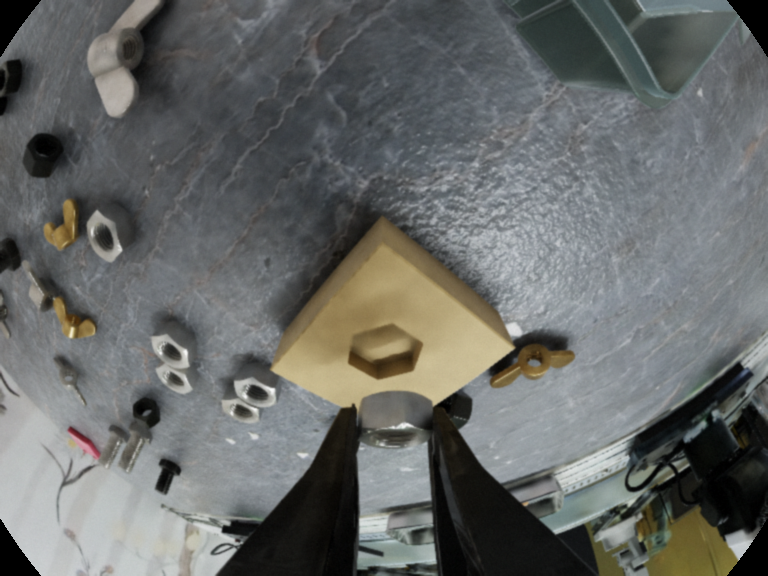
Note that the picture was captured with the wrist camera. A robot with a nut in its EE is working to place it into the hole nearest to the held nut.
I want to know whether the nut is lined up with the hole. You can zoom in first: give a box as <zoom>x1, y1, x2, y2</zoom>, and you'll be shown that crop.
<zoom>250, 290, 450, 490</zoom>
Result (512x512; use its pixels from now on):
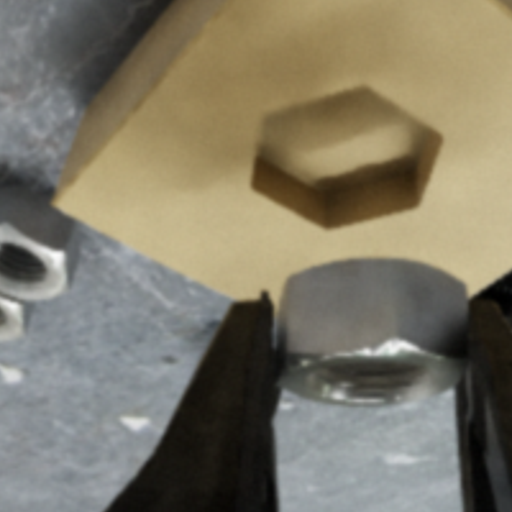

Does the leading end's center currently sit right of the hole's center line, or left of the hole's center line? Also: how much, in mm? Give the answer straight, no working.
2.9 mm right

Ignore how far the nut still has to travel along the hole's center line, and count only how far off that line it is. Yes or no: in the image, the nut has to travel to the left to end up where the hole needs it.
Yes

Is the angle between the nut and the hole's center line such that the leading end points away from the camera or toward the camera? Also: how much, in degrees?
12° toward

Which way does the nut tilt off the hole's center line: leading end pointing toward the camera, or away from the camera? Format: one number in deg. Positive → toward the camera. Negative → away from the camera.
12

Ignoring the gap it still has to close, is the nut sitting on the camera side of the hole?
No

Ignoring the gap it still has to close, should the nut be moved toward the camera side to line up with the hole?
Yes

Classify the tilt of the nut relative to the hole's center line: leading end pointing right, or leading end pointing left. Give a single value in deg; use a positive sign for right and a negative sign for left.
0
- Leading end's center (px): (368, 293)
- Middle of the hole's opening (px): (344, 164)
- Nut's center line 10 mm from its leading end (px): (371, 361)
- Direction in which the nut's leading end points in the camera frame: [-0.02, -0.70, 0.72]
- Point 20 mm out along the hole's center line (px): (345, 270)
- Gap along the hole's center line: 19.6 mm
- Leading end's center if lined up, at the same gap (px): (345, 268)
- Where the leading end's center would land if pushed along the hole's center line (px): (364, 190)
